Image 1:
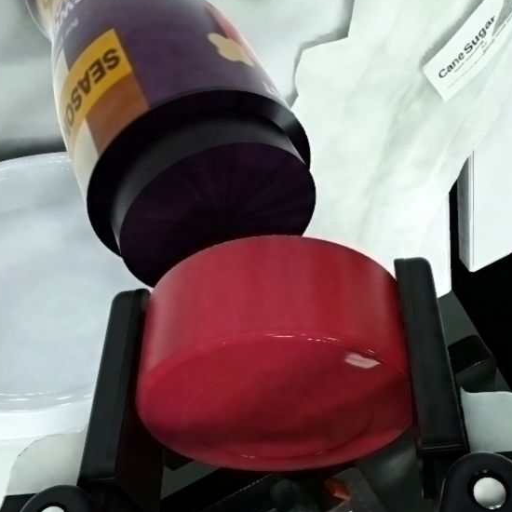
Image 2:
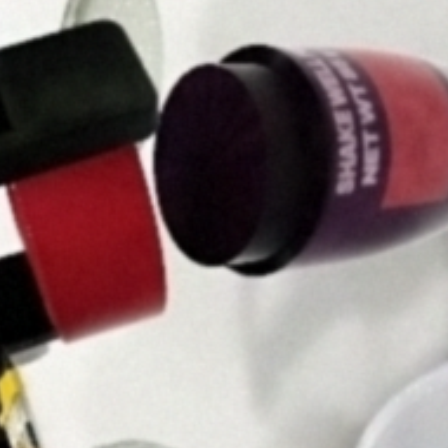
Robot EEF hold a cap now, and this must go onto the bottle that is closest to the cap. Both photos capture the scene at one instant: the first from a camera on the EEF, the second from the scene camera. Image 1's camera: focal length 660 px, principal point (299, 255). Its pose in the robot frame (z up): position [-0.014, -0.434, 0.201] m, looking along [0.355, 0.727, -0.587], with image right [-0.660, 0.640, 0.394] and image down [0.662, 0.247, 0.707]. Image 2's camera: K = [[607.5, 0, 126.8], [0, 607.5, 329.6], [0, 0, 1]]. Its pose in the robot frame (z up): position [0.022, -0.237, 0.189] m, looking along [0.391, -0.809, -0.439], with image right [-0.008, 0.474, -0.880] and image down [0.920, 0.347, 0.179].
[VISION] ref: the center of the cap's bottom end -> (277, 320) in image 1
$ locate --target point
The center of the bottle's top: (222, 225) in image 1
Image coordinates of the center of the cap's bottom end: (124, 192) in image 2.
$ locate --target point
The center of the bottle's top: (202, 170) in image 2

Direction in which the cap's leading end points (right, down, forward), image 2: [0.95, -0.30, 0.10]
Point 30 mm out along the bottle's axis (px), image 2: (74, 179)
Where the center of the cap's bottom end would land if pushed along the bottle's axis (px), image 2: (219, 184)
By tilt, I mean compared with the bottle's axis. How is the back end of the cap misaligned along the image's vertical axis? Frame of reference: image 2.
Tilted down
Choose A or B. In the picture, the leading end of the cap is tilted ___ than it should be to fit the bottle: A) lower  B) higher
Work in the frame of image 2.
B
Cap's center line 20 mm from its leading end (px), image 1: (279, 415)
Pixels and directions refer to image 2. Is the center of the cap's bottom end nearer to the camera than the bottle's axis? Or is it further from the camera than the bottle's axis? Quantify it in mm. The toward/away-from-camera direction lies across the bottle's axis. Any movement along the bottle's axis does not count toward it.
Nearer, 5.8 mm
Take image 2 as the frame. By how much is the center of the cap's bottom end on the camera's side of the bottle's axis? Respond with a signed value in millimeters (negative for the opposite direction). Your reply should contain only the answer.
+5.8
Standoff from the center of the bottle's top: 22.5 mm
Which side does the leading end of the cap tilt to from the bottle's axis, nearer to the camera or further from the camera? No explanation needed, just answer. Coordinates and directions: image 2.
Nearer
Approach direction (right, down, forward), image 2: [0.88, -0.18, 0.44]
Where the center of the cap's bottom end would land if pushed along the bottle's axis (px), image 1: (238, 240)
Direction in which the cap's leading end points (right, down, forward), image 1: [-0.03, -0.75, 0.66]
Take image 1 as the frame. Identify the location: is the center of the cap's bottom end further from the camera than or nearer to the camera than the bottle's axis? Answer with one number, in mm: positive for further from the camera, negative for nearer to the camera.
+6.4
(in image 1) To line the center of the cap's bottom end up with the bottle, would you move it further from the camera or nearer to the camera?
Nearer
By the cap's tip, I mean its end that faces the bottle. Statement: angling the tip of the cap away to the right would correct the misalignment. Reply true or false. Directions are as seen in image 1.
false
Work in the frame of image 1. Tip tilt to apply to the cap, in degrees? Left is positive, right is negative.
+20°
